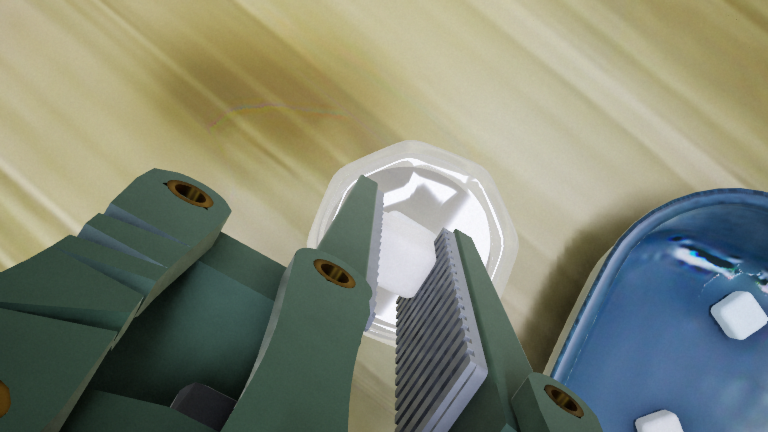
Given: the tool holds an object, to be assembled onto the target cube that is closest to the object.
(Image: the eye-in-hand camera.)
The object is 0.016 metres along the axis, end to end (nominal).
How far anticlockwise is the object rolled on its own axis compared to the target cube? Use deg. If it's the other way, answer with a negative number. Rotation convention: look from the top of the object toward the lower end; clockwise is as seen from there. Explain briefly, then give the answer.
Across its lower end, its midline runs from [366, 227] to [423, 256]
Matched to the target cube, that would run from [367, 225] to [422, 258]
So it's rolled about 5° anticlockwise
So: 5
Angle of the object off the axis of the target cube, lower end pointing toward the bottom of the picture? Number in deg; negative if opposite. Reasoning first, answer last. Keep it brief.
Lower end at [395, 242]
10 mm back along its center line: [394, 256]
If it were straight, that would be at [395, 240]
The difference has a component of 15.8 px toward the bottom of the picture
At about 4.45 px/mm, that's 15.8 / 4.45 = 3.6 mm
Its top leans asin(3.6 / 10) = 21° that way, so its lower end points toward the top of the picture
So: -21
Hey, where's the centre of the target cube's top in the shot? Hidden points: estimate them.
[401, 246]
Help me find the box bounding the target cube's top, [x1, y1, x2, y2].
[363, 208, 438, 283]
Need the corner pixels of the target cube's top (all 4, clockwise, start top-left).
[393, 208], [438, 237], [409, 283], [363, 254]
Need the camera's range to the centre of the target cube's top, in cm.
19.3 cm
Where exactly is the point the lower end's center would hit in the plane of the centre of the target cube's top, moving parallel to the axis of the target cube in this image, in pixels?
[394, 245]
